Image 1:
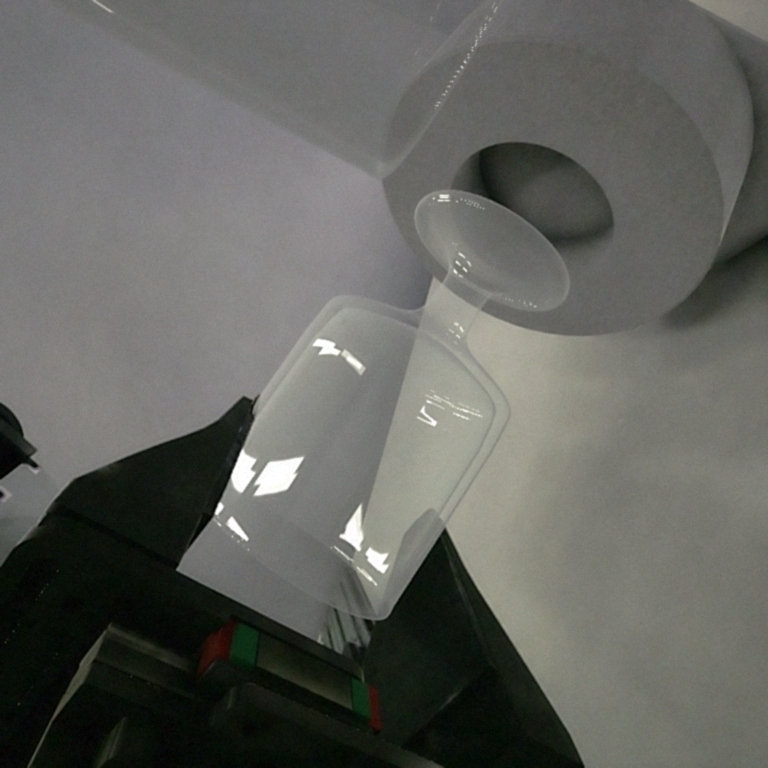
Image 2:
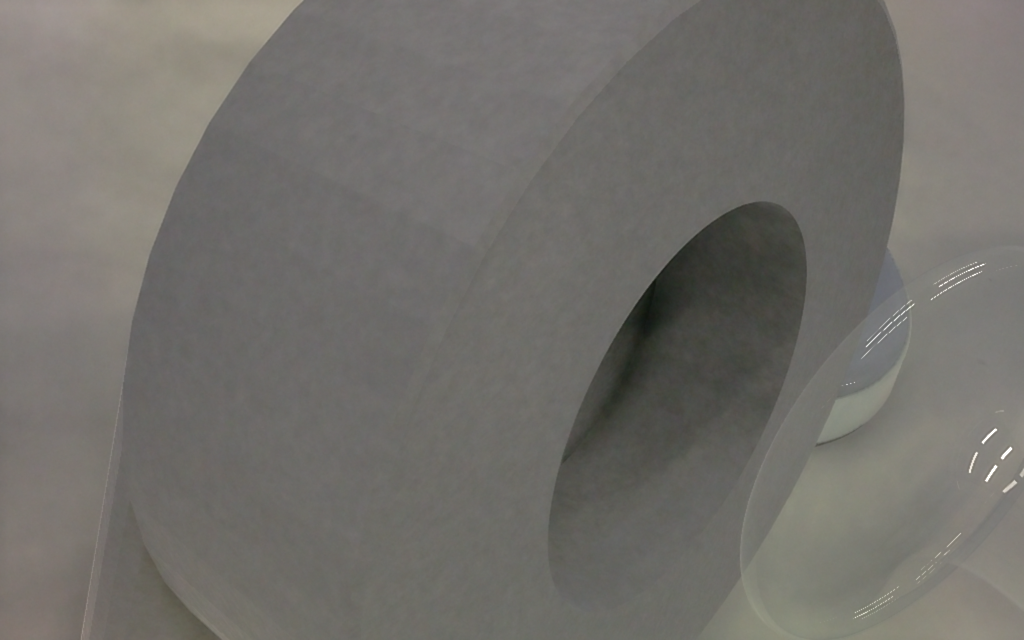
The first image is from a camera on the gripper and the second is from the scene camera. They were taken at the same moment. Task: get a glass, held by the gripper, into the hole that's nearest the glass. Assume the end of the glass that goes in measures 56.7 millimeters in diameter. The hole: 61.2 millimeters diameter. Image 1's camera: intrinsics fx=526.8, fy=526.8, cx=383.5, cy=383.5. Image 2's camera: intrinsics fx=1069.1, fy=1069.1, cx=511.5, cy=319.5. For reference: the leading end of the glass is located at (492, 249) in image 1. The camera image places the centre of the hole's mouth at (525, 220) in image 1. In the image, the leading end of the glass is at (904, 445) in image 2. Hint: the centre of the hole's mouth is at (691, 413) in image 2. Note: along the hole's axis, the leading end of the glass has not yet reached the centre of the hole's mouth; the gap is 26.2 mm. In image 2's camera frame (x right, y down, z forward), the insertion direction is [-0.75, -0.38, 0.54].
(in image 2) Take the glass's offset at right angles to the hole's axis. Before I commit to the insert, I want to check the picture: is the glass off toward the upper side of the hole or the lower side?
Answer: It's off toward the upper side in the picture.
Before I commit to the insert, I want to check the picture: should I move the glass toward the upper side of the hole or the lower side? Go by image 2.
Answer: Move it toward the lower side in the picture.
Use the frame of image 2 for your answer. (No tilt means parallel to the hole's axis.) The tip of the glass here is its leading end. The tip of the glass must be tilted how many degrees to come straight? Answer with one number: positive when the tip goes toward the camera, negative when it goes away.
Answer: +14°
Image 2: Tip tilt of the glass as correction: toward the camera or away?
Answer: As correction, the tip should be tilted 14° toward the camera.
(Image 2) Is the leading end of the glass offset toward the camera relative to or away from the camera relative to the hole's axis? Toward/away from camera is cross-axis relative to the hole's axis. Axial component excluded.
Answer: Away
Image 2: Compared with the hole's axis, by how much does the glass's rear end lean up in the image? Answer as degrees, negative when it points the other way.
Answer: -9
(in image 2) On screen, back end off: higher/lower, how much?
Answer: Lower, 9°
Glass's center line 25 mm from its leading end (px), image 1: (451, 310)
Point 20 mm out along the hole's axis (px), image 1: (503, 257)
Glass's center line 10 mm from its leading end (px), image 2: (970, 490)
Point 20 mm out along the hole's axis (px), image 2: (823, 481)
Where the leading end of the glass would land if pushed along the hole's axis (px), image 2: (725, 361)
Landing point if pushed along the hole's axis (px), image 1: (523, 199)
